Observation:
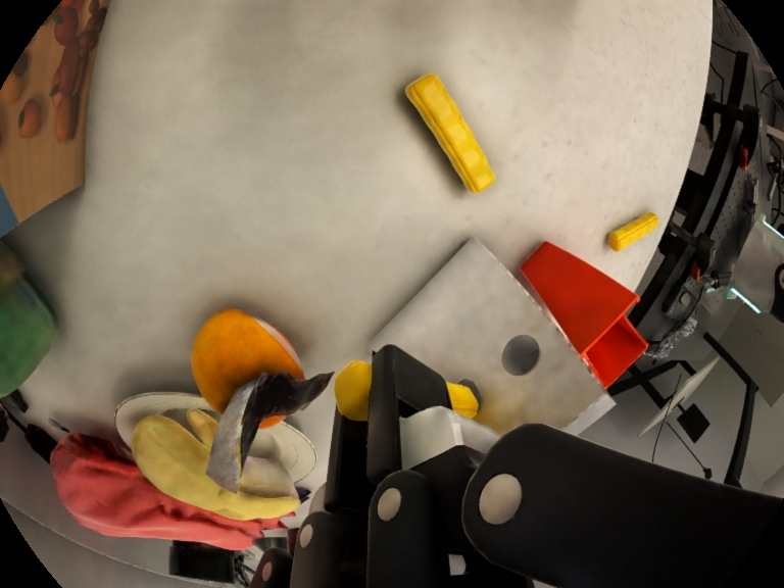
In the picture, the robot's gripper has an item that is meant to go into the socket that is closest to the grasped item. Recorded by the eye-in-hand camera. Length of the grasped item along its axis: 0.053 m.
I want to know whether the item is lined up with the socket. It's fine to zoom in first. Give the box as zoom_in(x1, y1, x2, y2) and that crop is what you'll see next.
zoom_in(390, 340, 500, 450)
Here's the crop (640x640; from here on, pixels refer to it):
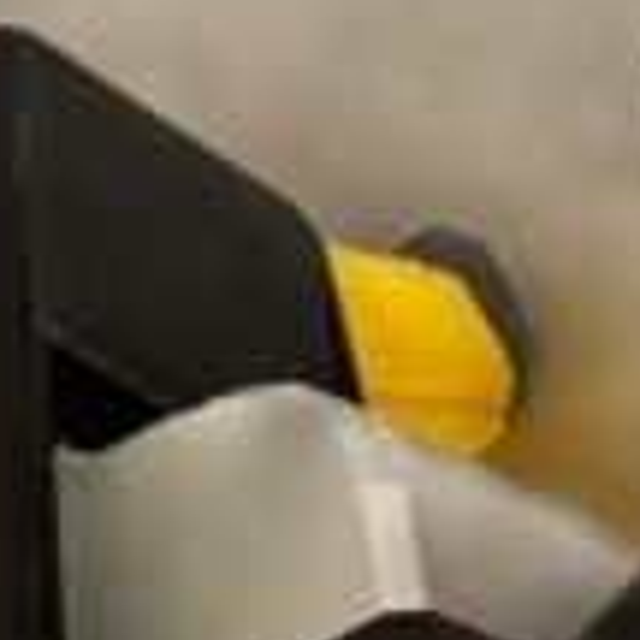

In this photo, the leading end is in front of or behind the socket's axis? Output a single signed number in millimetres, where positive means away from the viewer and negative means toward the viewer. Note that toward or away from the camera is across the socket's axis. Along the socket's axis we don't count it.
-2

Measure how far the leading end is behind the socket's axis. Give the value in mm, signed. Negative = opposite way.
-2

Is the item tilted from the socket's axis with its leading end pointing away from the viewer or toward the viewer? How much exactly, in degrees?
away, 7°

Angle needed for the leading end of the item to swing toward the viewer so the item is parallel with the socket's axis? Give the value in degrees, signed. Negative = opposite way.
7

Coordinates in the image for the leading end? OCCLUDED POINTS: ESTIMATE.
[426, 379]

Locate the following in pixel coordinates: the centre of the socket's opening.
[424, 354]

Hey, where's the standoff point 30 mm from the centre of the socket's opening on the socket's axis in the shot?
[88, 240]

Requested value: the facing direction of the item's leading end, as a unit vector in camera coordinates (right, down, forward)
[0.69, 0.34, 0.64]

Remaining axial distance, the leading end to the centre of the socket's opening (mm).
1 mm

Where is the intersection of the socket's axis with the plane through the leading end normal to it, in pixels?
[414, 351]

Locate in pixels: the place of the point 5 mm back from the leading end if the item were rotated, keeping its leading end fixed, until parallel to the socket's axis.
[378, 364]

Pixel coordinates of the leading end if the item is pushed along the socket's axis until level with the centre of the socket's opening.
[435, 382]
